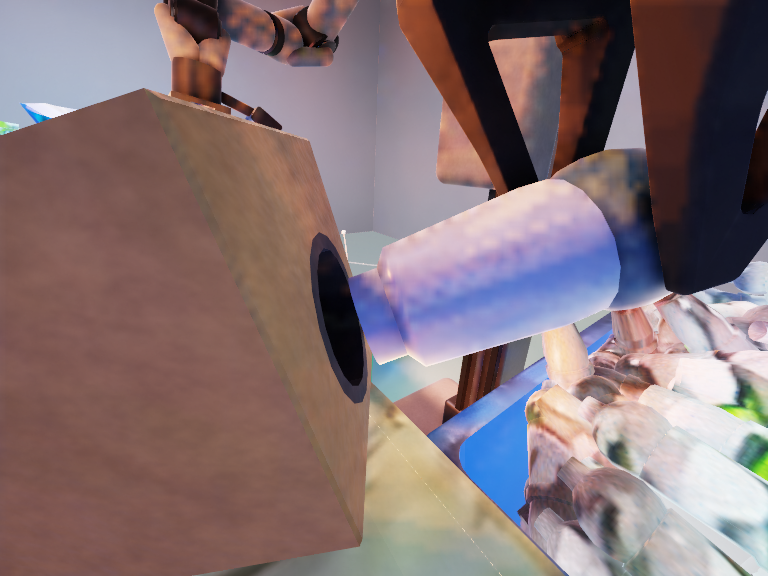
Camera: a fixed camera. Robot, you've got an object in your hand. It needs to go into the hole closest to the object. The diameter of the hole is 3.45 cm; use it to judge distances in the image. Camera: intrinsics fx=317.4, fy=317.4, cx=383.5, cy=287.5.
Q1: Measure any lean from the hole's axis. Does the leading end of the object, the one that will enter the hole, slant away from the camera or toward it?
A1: toward

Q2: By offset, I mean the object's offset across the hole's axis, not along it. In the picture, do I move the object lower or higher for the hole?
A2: Move it higher in the picture.

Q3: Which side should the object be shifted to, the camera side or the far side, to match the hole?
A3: The far side, 1.9 mm.

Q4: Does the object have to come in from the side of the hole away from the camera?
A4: No

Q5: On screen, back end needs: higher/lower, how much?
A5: Lower, 6°

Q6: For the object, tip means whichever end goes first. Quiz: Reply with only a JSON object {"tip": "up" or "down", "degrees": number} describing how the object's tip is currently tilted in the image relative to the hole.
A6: {"tip": "down", "degrees": 6}
